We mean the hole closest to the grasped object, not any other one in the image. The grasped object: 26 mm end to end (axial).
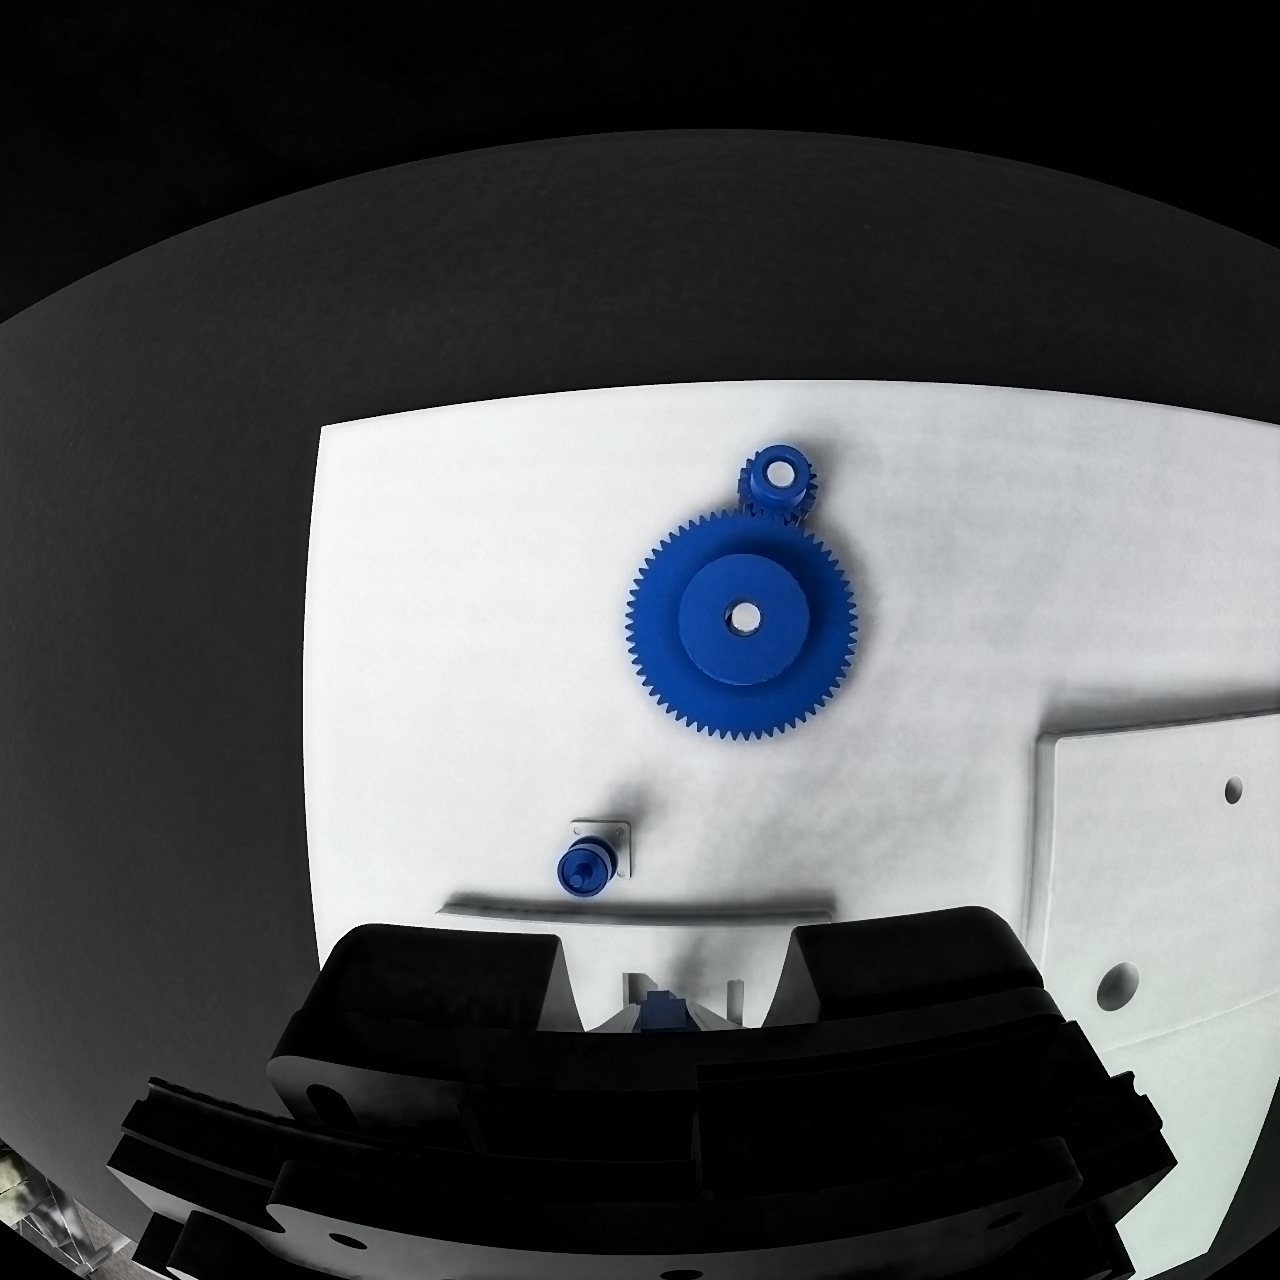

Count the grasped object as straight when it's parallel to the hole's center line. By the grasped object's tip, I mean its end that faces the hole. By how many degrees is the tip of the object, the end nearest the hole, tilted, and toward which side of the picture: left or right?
6° to the left
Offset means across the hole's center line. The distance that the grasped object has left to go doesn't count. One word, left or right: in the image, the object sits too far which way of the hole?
right
